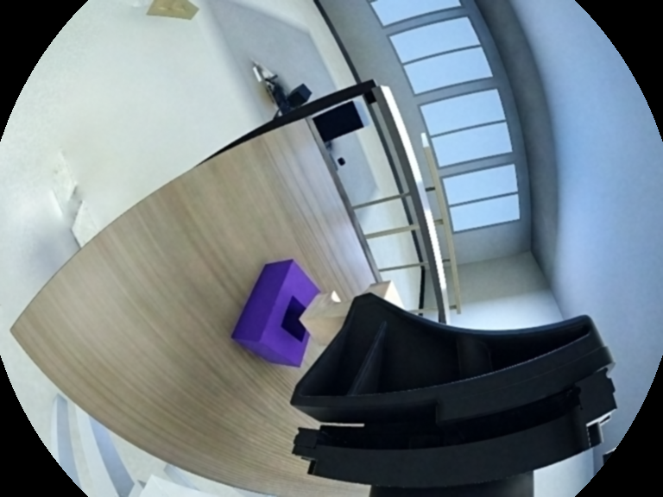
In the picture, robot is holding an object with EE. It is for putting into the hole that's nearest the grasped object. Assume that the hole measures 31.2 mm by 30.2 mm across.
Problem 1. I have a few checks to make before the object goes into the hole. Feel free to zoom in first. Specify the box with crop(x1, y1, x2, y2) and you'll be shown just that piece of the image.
crop(230, 250, 360, 380)
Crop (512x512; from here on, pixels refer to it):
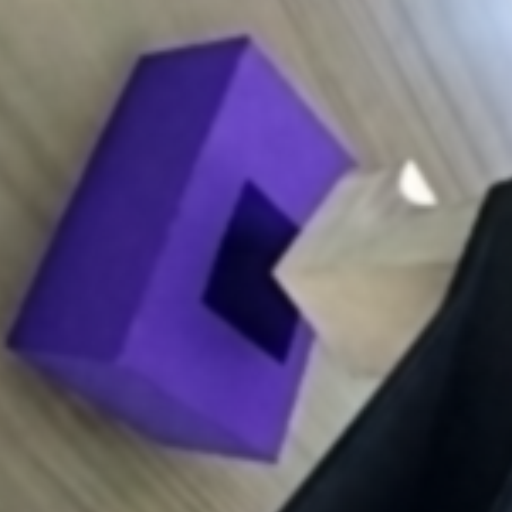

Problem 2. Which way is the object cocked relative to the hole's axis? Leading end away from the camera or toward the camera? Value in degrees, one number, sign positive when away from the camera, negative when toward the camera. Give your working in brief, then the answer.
Leading end at (347, 275)
20 mm back along its center line: (430, 272)
If it were straight, that would be at (439, 272)
The difference has a component of 7.8 px toward the camera
At about 2.66 px/mm, that's 7.8 / 2.66 = 2.9 mm
Its rear end leans asin(2.9 / 20) = 8° that way, so its leading end points away from the camera
So: +8

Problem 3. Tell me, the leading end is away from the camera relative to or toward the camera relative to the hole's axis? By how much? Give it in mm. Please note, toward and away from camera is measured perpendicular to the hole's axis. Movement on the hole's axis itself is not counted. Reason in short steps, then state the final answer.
Leading end at (347, 275), hole at (265, 273)
Gap along the axis ≈ 27.3 mm
Pushed straight in, it lands at (237, 275)
Its miss has a component of 27.7 px toward the camera
Scale that way ≈ 3.0 px/mm
Offset = 27.7 / 3.0 = 9.2 mm
So: Toward, 9.2 mm

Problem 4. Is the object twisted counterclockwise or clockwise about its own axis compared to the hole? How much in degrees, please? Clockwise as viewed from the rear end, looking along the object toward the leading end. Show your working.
Across its leading end, its midline runs from (308, 218) to (383, 327)
Matched to the hole, that would run from (298, 236) to (391, 309)
So it's rolled about 17° clockwise
So: Clockwise, 17°

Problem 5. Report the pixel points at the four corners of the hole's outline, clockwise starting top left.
(246, 175), (320, 249), (284, 366), (199, 300)

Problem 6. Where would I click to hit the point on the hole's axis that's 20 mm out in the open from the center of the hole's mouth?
(342, 272)

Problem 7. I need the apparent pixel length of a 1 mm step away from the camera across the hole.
2.9
